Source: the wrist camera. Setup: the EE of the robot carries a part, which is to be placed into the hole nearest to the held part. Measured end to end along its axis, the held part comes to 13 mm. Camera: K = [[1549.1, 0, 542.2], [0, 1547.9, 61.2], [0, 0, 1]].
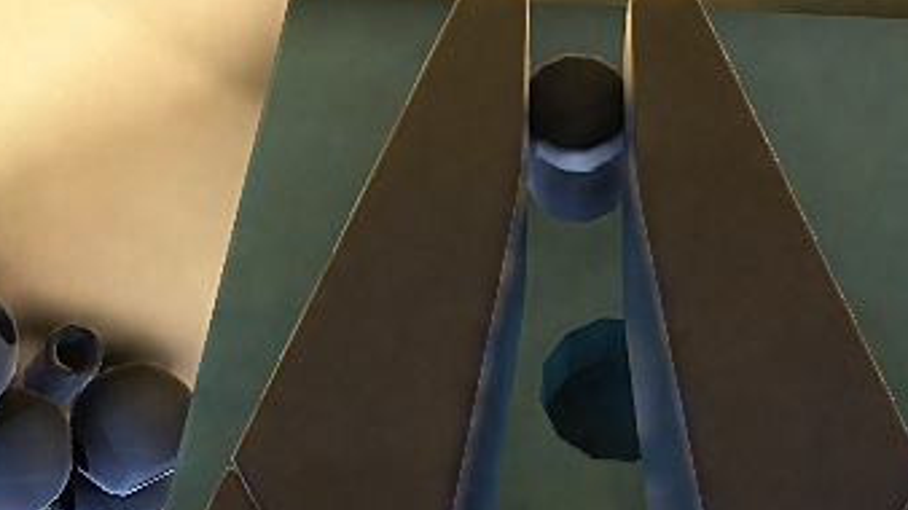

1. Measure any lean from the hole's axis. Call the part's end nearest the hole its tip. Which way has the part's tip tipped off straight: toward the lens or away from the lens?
Away from the lens, by 12°.

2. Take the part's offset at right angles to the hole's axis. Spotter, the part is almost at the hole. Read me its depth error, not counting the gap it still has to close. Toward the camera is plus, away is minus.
-5.4 mm

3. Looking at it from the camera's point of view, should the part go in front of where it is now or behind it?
front

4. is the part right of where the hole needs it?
no

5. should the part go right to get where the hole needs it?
yes
